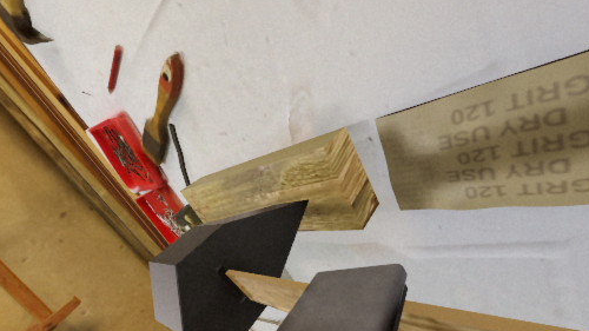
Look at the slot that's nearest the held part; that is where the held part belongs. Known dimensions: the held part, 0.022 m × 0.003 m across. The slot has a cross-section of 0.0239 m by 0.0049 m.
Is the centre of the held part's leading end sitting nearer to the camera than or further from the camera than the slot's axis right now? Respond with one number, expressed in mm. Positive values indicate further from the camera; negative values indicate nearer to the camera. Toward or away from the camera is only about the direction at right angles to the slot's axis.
2

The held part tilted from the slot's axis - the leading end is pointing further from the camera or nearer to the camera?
further

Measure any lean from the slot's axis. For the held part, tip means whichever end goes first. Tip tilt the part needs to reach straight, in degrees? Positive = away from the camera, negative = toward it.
-10°

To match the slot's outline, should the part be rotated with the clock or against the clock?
with
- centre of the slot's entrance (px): (231, 284)
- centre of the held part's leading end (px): (239, 284)
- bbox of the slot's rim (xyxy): [216, 265, 244, 302]
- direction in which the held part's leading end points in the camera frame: [-0.55, 0.12, 0.83]
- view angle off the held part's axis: 26°
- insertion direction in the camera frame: [-0.69, 0.09, 0.72]
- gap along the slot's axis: 6 mm
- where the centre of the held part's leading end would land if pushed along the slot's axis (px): (233, 283)
